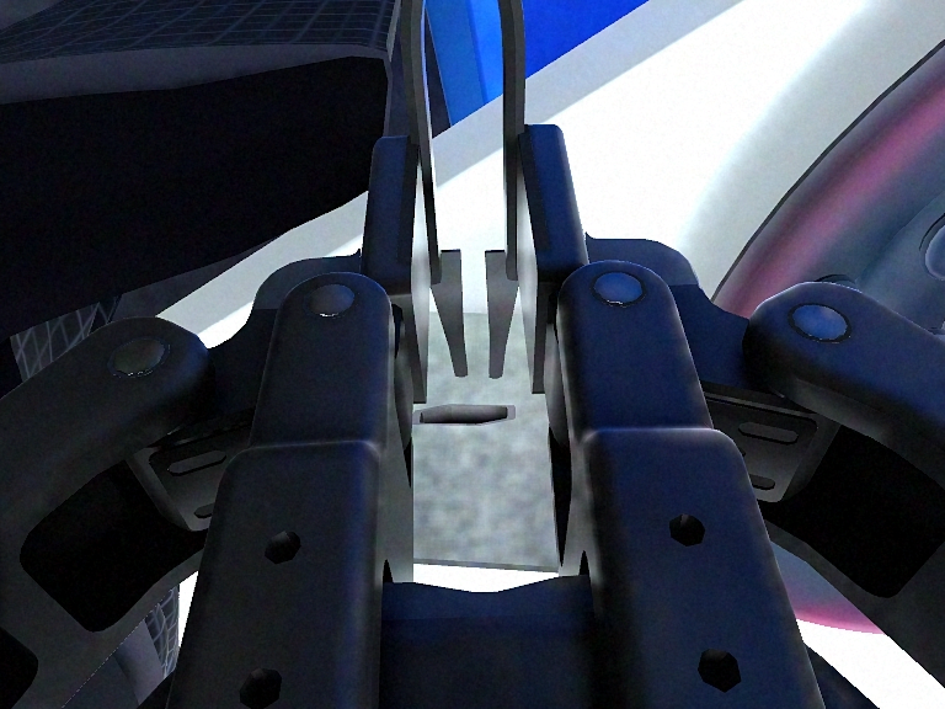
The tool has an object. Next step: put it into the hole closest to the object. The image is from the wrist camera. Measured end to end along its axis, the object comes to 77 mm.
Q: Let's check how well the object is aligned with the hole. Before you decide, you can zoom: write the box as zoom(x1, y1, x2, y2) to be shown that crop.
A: zoom(320, 90, 700, 470)
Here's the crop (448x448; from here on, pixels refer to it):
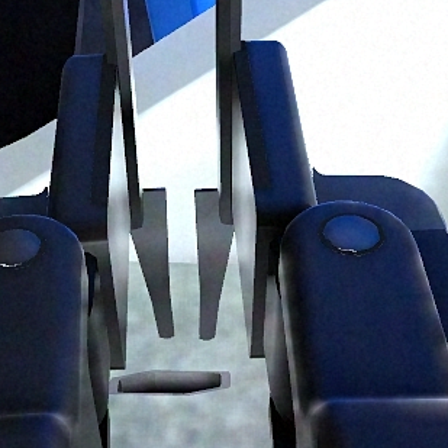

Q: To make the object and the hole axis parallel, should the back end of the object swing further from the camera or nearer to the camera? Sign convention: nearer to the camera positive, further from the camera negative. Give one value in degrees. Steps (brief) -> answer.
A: Leading end at (186,338)
50 mm back along its center line: (172,35)
If it were straight, that would be at (176,37)
The difference has a component of 1.8 px further from the camera
At about 2.89 px/mm, that's 1.8 / 2.89 = 0.6 mm
Its back end leans asin(0.6 / 50) = 1° that way, so its leading end points nearer to the camera
=> 1

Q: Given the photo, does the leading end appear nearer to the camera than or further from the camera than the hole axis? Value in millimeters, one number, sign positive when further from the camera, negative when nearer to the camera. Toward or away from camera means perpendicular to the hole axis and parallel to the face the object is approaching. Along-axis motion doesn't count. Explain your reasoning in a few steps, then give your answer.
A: Leading end at (186,338), hole at (169,382)
Gap along the axis ≈ 6.3 mm
Pushed straight in, it lands at (187,366)
Its miss has a component of 15.7 px further from the camera
Scale that way ≈ 4.11 px/mm
Offset = 15.7 / 4.11 = 3.8 mm
=> 3.8
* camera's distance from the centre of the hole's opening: 13.3 cm
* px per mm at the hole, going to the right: 6.0
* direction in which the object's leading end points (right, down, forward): [0.04, 0.78, 0.62]
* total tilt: 1°
